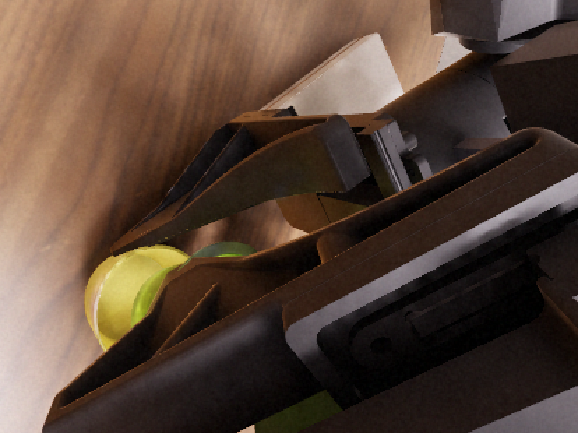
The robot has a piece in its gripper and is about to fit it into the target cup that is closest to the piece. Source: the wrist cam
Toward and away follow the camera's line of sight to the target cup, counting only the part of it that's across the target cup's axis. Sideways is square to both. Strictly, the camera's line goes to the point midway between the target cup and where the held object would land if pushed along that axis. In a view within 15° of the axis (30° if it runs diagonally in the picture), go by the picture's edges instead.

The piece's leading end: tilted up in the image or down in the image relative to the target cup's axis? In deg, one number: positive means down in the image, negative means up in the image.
8
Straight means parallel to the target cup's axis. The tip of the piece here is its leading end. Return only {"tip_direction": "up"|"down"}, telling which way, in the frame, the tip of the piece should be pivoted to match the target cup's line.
{"tip_direction": "up"}
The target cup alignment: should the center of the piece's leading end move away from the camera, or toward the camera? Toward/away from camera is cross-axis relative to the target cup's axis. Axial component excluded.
toward
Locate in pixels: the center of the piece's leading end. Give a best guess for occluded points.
[173, 315]
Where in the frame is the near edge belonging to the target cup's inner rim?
[103, 285]
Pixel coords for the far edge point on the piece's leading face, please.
[209, 332]
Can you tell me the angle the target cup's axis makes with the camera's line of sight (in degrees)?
27°
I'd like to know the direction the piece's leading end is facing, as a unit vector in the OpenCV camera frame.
[-0.65, 0.11, 0.75]
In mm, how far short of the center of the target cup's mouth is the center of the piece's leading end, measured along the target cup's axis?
12.7 mm
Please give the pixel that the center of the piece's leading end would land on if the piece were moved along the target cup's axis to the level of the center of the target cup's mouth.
[159, 310]
